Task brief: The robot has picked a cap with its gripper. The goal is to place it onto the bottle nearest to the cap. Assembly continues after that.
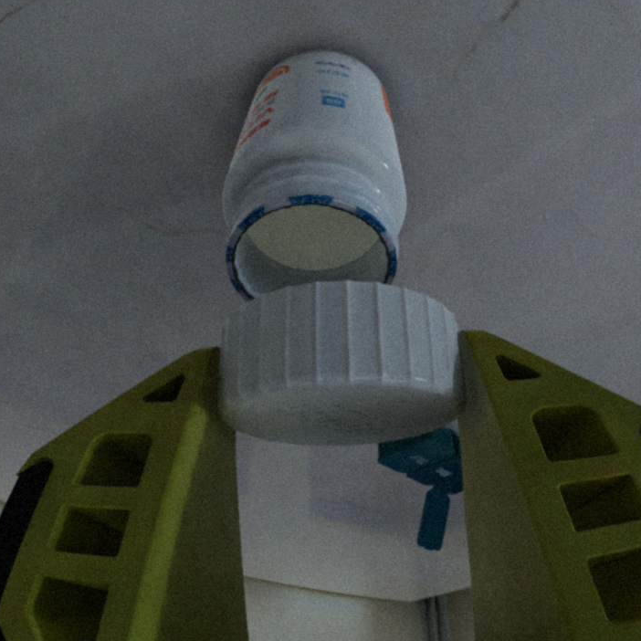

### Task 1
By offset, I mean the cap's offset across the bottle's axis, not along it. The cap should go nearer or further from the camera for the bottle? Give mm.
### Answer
Further, 1 mm.

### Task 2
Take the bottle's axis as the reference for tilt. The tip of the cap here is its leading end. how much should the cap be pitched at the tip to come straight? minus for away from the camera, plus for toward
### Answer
-16°

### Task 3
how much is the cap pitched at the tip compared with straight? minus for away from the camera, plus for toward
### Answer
+16°

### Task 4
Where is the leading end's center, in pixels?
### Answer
(339, 338)

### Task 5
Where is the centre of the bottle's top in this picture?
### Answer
(310, 269)

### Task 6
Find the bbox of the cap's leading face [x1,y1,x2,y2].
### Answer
[222, 278, 457, 378]

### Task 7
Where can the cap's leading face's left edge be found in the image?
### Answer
(223, 340)

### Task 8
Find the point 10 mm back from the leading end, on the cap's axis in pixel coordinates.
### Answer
(341, 392)

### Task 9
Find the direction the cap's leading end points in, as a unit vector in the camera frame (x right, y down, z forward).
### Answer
[-0.06, -0.90, 0.42]

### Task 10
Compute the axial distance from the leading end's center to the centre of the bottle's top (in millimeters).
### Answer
19 mm

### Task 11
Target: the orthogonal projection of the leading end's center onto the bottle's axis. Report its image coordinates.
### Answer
(308, 341)

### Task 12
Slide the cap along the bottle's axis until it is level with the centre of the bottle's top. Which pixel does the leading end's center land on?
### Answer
(338, 266)
